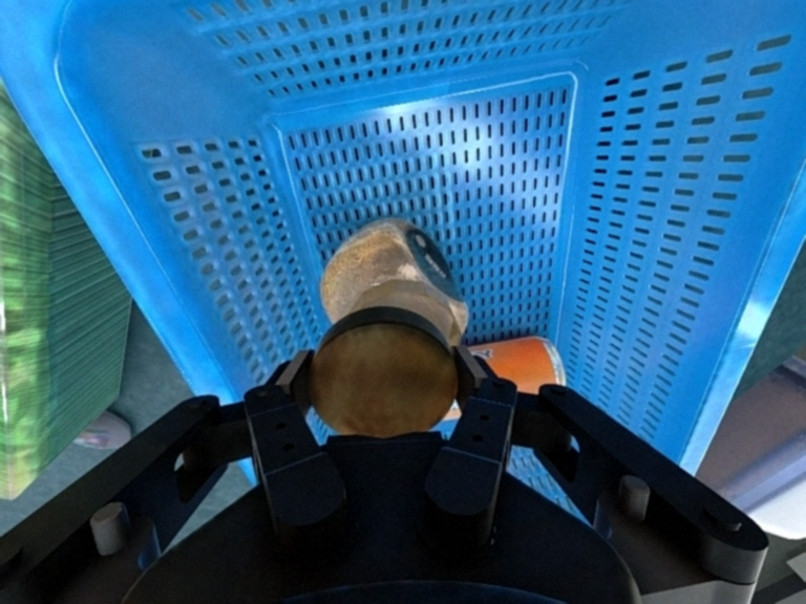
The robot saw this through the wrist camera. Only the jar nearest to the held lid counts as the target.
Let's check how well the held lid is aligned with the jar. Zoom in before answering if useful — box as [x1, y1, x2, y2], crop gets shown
[250, 200, 550, 500]
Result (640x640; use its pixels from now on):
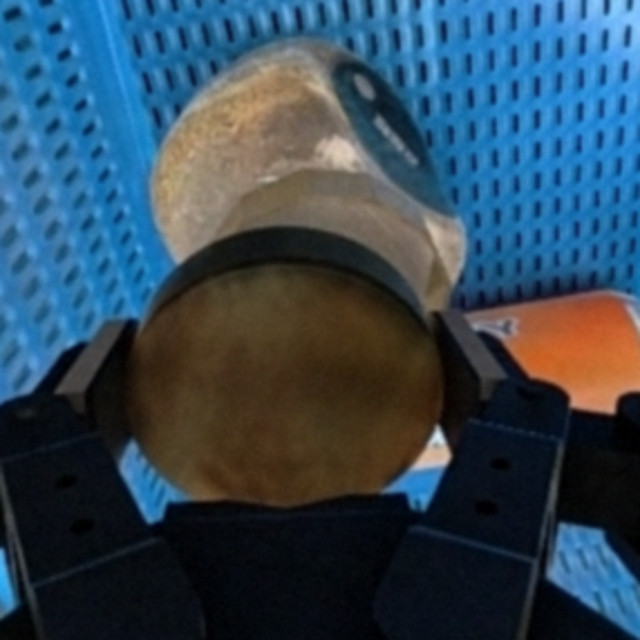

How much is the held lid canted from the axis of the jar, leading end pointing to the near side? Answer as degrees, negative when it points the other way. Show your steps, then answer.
If it were straight, the held lid would be seen about 39° from end-on
It's seen about 35° from end-on
Its back end leans 39 - 35 = 4° to the near side, so its leading end points to the far side
So: -4

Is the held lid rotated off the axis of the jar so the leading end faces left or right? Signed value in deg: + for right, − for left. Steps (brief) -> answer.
Leading end at (285,355)
10 mm back along its center line: (286,382)
If it were straight, that would be at (286,385)
The difference has a component of 0.3 px left
At about 4.69 px/mm, that's 0.3 / 4.69 = 0.1 mm
Its back end leans asin(0.1 / 10) = 1° that way, so its leading end points right
So: 1

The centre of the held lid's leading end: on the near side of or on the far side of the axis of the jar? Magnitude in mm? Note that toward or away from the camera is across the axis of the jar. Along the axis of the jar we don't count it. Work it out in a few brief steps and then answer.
Leading end at (285,355), jar at (326,306)
Gap along the axis ≈ 7.6 mm
Pushed straight on, it lands at (285,334)
Its miss has a component of 24.5 px to the far side
Scale that way ≈ 3.45 px/mm
Offset = 24.5 / 3.45 = 7.1 mm
So: far side, 7.1 mm

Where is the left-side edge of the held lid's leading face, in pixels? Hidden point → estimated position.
(140,367)

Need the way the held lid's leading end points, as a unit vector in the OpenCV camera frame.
[-0.06, -0.39, 0.92]

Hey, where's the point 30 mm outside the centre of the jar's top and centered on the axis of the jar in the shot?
(338,397)

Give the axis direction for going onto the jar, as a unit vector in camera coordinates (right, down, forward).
[-0.07, -0.46, 0.88]
